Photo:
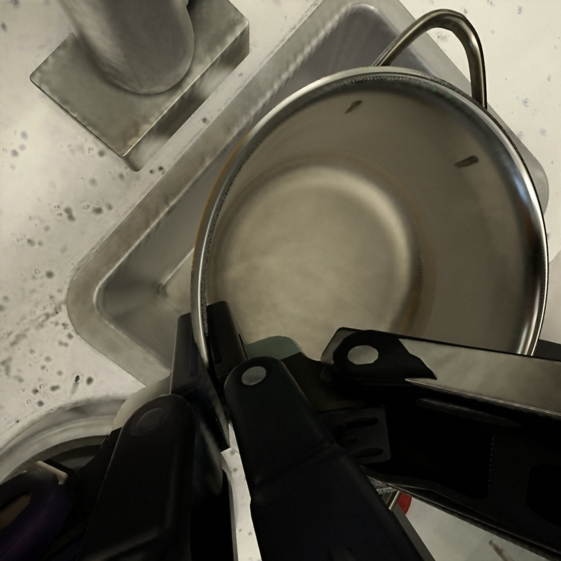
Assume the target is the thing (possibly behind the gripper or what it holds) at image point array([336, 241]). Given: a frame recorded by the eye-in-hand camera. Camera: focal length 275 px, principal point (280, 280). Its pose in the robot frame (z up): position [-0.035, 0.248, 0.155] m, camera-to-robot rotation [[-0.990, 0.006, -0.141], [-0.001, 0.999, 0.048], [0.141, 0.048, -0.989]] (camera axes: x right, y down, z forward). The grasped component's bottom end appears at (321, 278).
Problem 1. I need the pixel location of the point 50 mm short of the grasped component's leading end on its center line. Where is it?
(386, 287)

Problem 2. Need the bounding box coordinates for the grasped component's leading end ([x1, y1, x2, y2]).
[220, 174, 403, 377]

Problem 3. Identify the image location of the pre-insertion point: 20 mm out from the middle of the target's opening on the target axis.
(350, 237)

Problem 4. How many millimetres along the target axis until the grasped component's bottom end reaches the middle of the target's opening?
14.1 mm

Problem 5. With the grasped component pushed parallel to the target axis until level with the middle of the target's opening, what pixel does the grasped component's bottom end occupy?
(314, 277)

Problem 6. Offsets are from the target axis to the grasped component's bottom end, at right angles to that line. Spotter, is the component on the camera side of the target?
Yes

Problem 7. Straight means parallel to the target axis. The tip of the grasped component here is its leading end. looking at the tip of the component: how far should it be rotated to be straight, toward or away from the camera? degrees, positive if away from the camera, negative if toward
+9.2°

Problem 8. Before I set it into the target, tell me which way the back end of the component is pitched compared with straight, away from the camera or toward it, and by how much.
Away from the camera by 9.2°

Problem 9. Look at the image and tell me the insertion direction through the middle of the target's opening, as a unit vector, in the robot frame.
[0.00, 0.00, -1.00]

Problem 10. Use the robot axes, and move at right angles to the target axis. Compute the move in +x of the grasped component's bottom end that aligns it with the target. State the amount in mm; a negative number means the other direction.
-12.6

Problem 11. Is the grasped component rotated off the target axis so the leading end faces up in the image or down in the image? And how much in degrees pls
up, 2.3°

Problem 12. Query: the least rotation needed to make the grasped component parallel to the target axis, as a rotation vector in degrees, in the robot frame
[1, 9, 0]

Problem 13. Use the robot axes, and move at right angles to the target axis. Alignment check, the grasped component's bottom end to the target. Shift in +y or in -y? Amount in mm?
-y, 20.8 mm

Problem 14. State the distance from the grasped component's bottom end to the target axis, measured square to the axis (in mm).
24.3 mm
